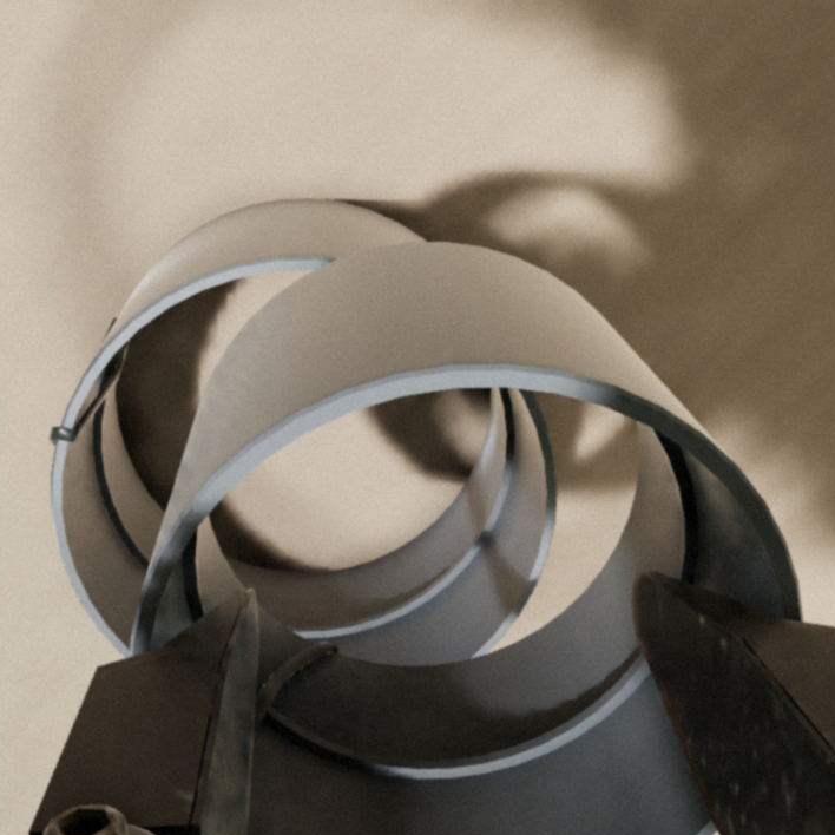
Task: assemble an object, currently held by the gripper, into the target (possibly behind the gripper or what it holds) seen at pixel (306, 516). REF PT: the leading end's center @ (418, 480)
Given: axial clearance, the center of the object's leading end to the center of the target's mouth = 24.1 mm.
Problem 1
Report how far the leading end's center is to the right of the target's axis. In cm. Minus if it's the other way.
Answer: 1.90
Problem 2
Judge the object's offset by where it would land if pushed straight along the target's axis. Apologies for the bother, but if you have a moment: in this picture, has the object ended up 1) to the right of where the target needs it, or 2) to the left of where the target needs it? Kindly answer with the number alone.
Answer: 1
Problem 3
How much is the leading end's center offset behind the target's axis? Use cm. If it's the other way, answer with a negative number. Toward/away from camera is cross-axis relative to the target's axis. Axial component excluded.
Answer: -1.40
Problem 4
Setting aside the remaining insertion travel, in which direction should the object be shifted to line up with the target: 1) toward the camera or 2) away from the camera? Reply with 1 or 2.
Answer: 2
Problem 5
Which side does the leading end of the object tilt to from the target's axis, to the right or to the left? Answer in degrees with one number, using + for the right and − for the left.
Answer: 1
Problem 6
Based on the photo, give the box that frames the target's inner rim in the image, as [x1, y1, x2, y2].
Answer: [64, 269, 545, 718]
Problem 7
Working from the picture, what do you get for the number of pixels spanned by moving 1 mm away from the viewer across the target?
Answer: 5.2
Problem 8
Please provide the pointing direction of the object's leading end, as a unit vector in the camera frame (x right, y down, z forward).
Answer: [-0.02, -0.47, 0.88]
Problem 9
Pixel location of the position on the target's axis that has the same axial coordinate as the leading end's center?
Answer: (307, 577)
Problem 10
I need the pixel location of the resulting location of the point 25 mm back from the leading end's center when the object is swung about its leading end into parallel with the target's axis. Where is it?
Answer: (436, 549)
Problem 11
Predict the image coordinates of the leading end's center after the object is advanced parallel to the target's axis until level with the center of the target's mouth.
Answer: (405, 428)
